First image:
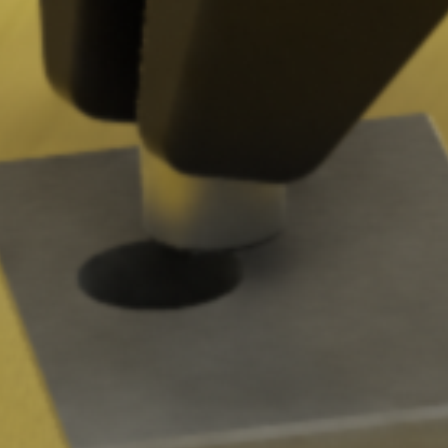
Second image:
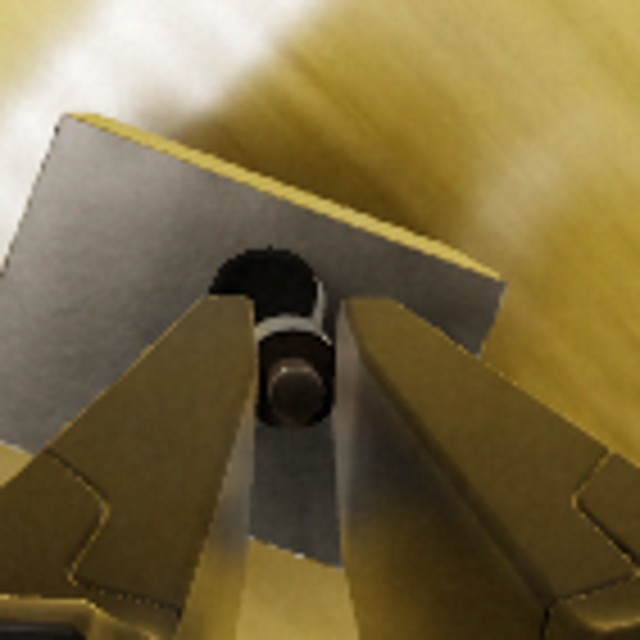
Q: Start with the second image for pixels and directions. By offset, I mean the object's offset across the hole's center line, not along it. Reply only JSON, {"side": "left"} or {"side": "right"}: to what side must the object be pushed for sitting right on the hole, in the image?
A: {"side": "left"}
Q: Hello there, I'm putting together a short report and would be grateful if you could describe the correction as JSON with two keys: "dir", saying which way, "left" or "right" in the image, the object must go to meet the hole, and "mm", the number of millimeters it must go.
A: {"dir": "left", "mm": 2}
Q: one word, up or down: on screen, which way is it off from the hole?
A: down
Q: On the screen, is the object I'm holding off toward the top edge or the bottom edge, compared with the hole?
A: bottom
